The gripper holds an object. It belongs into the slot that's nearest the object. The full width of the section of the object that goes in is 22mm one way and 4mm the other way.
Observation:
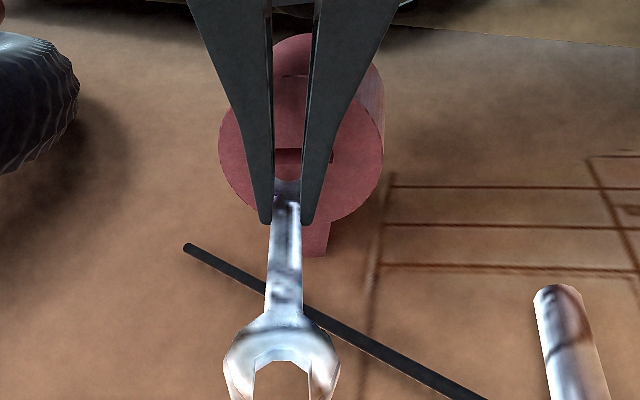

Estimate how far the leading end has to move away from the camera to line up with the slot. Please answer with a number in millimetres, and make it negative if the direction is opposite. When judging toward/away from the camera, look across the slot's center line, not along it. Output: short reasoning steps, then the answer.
Leading end at (287, 167), slot at (299, 156)
Gap along the axis ≈ 2.1 mm
Pushed straight in, it lands at (288, 164)
Its miss has a component of 11.5 px further from the camera
Scale that way ≈ 2.49 px/mm
Offset = 11.5 / 2.49 = 4.6 mm
So: -4.6

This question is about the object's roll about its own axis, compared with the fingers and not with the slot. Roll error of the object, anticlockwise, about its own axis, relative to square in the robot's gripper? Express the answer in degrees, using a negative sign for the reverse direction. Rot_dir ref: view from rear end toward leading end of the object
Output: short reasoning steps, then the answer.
Across its leading end, its midline runs from (269, 166) to (305, 168)
Square in the fingers, that would run from (269, 166) to (305, 167)
So it's rolled about 1° clockwise
So: -1

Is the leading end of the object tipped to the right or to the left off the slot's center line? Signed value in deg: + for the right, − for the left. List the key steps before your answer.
Leading end at (287, 167)
50 mm back along its center line: (285, 240)
If it were straight, that would be at (260, 247)
The difference has a component of 21.6 px to the right
At about 3.56 px/mm, that's 21.6 / 3.56 = 6.1 mm
Its rear end leans asin(6.1 / 50) = 7° that way, so its leading end points to the left
So: -7

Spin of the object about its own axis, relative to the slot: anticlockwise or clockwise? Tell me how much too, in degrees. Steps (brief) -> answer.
Across its leading end, its midline runs from (269, 166) to (305, 168)
Matched to the slot, that would run from (269, 168) to (305, 165)
So it's rolled about 8° clockwise
So: Clockwise, 8 degrees

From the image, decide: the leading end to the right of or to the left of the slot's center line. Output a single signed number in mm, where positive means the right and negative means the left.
-2.6

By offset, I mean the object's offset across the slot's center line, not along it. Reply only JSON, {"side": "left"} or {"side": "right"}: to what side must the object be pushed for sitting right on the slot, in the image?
{"side": "right"}

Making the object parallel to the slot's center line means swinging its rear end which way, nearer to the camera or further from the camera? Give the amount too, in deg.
Further, 6 degrees

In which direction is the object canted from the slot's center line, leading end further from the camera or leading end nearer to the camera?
Further
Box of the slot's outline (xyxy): [264, 147, 334, 164]
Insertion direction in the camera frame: [0.11, -0.50, 0.86]
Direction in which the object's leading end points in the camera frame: [-0.04, -0.46, 0.89]
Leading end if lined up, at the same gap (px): (298, 158)
